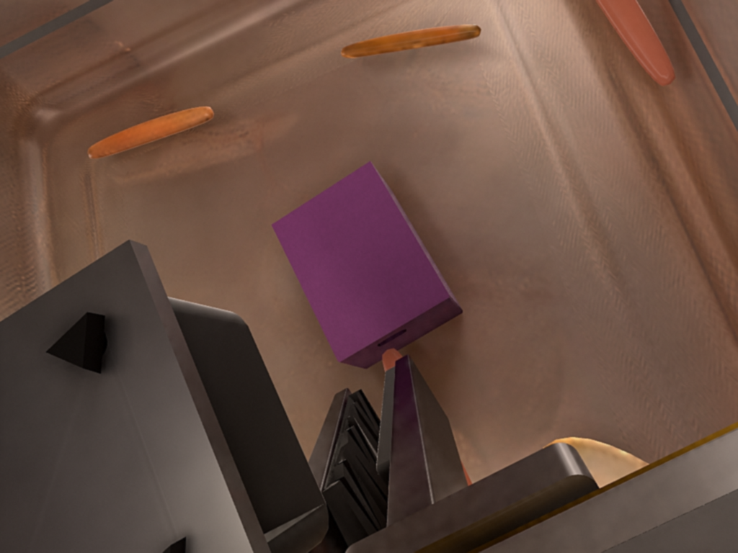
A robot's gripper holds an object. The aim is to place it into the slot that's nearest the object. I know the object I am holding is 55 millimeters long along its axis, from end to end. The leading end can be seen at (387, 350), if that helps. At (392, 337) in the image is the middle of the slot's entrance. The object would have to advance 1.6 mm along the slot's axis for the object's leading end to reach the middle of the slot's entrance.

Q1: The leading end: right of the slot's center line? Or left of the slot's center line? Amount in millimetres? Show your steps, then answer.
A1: Leading end at (387, 350), slot at (392, 337)
Gap along the axis ≈ 1.6 mm
Pushed straight in, it lands at (384, 344)
Its miss has a component of 9.7 px left
Scale that way ≈ 3.77 px/mm
Offset = 9.7 / 3.77 = 2.6 mm
Answer: Left, 2.6 mm
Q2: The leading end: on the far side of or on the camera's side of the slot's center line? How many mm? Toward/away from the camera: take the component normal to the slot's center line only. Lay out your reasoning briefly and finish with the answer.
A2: Leading end at (387, 350), slot at (392, 337)
Gap along the axis ≈ 1.6 mm
Pushed straight in, it lands at (384, 344)
Its miss has a component of 2.8 px away from the camera
Scale that way ≈ 0.89 px/mm
Offset = 2.8 / 0.89 = 3.1 mm
Answer: Far side, 3.1 mm
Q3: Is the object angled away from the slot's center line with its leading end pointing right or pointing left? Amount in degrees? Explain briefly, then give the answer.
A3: Leading end at (387, 350)
10 mm back along its center line: (403, 382)
If it were straight, that would be at (405, 383)
The difference has a component of 0.5 px left
At about 3.85 px/mm, that's 0.5 / 3.85 = 0.1 mm
Its tail end leans asin(0.1 / 10) = 1° that way, so its leading end points right
Answer: Right, 1 degree
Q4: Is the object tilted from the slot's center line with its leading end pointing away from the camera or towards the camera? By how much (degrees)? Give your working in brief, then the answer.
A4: If it were straight, the object would be seen about 77° from end-on
It's seen about 67° from end-on
Its tail end leans 77 - 67 = 10° towards the camera, so its leading end points away from the camera
Answer: Away, 10 degrees
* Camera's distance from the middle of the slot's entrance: 15.4 cm
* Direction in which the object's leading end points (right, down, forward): [-0.40, -0.76, 0.51]
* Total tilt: 10 degrees
